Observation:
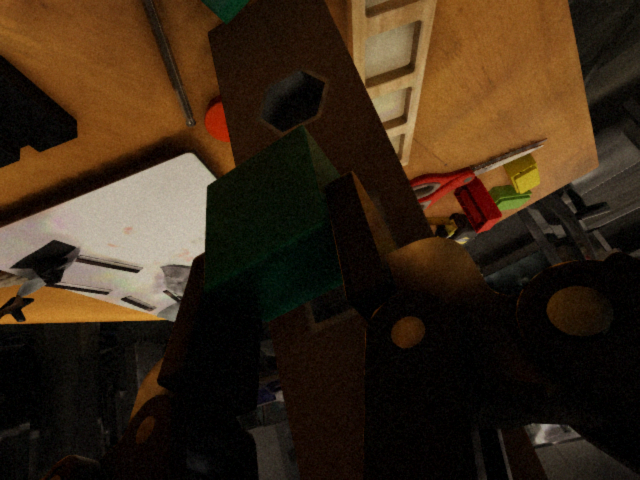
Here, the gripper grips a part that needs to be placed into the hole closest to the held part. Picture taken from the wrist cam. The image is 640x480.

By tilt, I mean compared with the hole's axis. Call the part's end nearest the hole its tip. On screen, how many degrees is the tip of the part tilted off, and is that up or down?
10°, down
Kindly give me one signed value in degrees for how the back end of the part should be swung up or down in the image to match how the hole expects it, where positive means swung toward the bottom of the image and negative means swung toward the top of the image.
+10°
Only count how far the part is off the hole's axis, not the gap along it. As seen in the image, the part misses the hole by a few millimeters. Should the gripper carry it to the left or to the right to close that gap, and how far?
To the right, 2.9 mm
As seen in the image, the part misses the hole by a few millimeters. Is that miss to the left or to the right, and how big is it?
To the left, 2.9 mm
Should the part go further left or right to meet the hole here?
right
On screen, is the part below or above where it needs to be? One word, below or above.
below
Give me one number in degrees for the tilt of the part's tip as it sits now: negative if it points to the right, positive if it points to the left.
-9°
